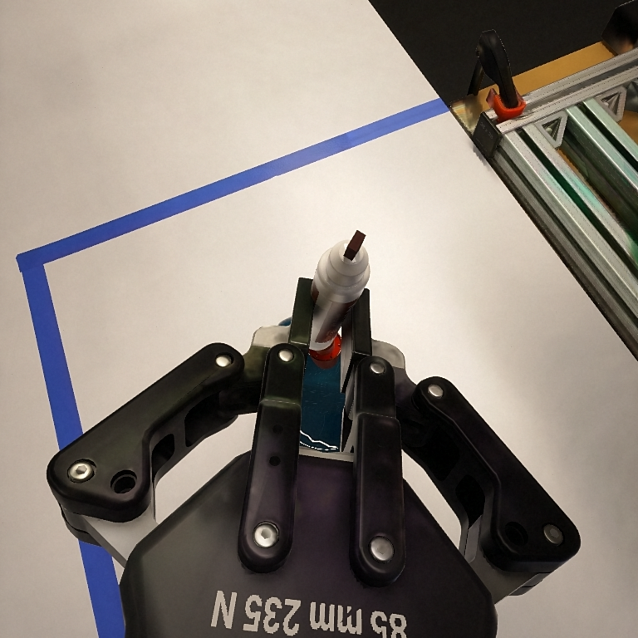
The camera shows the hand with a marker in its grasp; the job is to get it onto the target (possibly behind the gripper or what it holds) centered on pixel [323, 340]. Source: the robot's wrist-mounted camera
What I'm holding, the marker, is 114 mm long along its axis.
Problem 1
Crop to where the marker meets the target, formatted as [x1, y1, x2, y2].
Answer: [280, 280, 380, 380]
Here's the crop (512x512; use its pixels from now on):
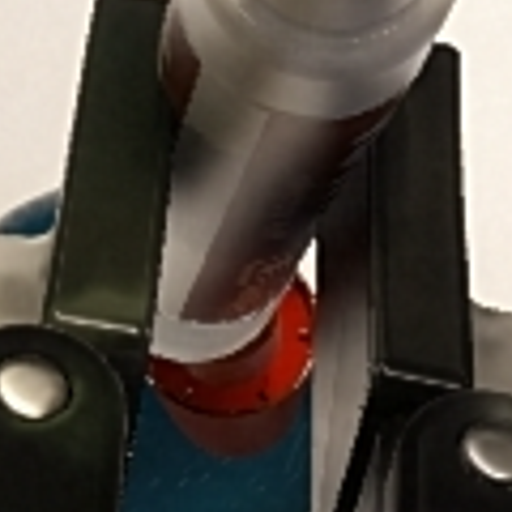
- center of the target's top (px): (224, 308)
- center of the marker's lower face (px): (189, 271)
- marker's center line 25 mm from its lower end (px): (217, 207)
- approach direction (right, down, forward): [0.05, 0.38, 0.92]
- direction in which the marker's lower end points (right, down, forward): [-0.10, 0.25, 0.96]
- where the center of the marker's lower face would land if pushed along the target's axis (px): (190, 279)
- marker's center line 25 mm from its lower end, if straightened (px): (173, 171)

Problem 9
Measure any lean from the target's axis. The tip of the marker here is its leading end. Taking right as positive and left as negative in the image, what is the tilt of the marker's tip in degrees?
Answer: -7.7°

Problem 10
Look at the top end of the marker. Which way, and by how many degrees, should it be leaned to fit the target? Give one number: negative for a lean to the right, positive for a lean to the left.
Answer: +7.7°

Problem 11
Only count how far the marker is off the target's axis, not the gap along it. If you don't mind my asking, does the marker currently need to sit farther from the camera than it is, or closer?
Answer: closer

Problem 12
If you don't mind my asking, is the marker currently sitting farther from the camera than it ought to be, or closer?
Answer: farther

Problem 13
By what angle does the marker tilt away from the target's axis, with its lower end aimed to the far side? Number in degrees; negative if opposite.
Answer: 8.6

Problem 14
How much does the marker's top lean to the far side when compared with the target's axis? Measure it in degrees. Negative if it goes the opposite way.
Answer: -8.6
